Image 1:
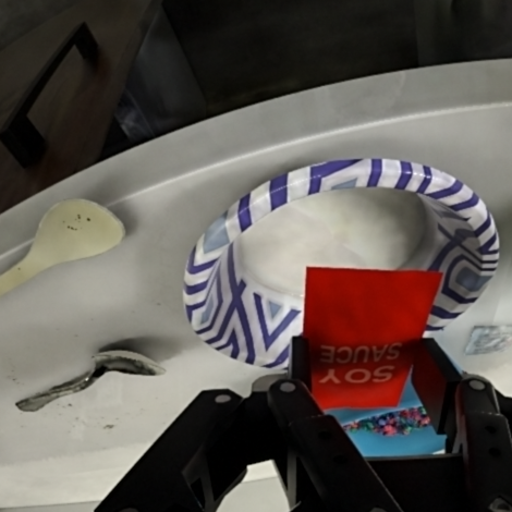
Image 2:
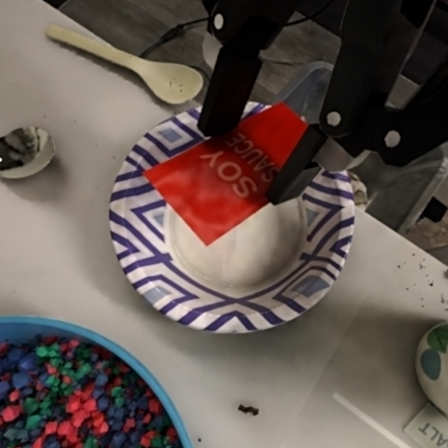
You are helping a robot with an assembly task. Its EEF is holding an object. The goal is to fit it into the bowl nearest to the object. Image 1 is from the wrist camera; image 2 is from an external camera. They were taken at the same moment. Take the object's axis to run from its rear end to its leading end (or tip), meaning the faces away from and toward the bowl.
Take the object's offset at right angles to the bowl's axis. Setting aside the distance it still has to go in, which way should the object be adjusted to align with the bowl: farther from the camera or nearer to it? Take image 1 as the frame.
Farther
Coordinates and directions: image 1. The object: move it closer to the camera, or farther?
Farther
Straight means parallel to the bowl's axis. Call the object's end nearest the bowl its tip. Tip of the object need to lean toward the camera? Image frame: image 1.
Yes
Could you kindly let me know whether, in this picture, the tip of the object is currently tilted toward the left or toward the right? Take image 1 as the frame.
The tip is tilted toward the right.
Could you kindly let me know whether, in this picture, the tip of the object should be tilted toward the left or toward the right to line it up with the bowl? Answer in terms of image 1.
The tip should be tilted toward the left.
